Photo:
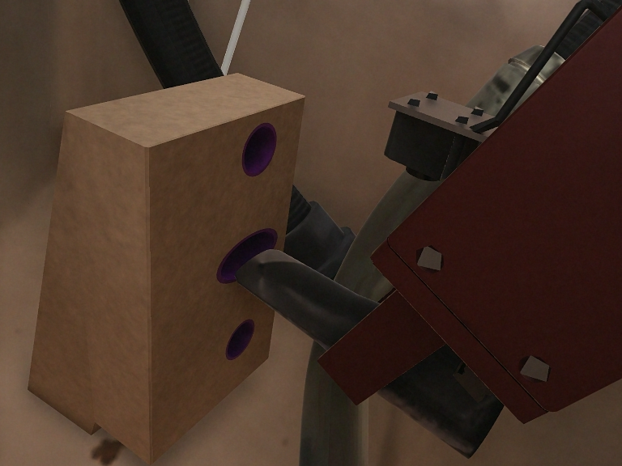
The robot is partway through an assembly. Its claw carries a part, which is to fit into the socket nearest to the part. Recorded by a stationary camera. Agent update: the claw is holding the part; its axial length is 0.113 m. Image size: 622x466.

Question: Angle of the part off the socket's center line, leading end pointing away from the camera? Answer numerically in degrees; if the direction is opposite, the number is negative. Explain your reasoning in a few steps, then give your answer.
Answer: Leading end at (254, 262)
50 mm back along its center line: (348, 324)
If it were straight, that would be at (352, 313)
The difference has a component of 2.8 px further from the camera
At about 0.69 px/mm, that's 2.8 / 0.69 = 4.1 mm
Its rear end leans asin(4.1 / 50) = 5° that way, so its leading end points nearer to the camera
Answer: -5
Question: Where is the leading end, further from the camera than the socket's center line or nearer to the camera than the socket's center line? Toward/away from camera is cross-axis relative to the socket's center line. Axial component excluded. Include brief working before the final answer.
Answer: Leading end at (254, 262), socket at (249, 255)
Gap along the axis ≈ 2.7 mm
Pushed straight in, it lands at (249, 260)
Its miss has a component of 2.6 px further from the camera
Scale that way ≈ 1.09 px/mm
Offset = 2.6 / 1.09 = 2.4 mm
Answer: further
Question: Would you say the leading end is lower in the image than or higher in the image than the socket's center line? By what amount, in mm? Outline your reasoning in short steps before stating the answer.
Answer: Leading end at (254, 262), socket at (249, 255)
Gap along the axis ≈ 2.7 mm
Pushed straight in, it lands at (249, 260)
Its miss has a component of 4.2 px toward the bottom of the picture
Scale that way ≈ 2.29 px/mm
Offset = 4.2 / 2.29 = 1.8 mm
Answer: lower, 1.8 mm
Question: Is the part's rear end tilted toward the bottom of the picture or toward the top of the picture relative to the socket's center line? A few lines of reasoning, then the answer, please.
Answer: Leading end at (254, 262)
50 mm back along its center line: (348, 324)
If it were straight, that would be at (352, 313)
The difference has a component of 12.0 px toward the bottom of the picture
At about 2.48 px/mm, that's 12.0 / 2.48 = 4.8 mm
Its rear end leans asin(4.8 / 50) = 6° that way, so its leading end points toward the top of the picture
Answer: down
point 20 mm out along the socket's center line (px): (286, 274)
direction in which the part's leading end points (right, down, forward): [-0.81, -0.49, 0.33]
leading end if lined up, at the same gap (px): (253, 257)
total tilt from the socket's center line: 7°
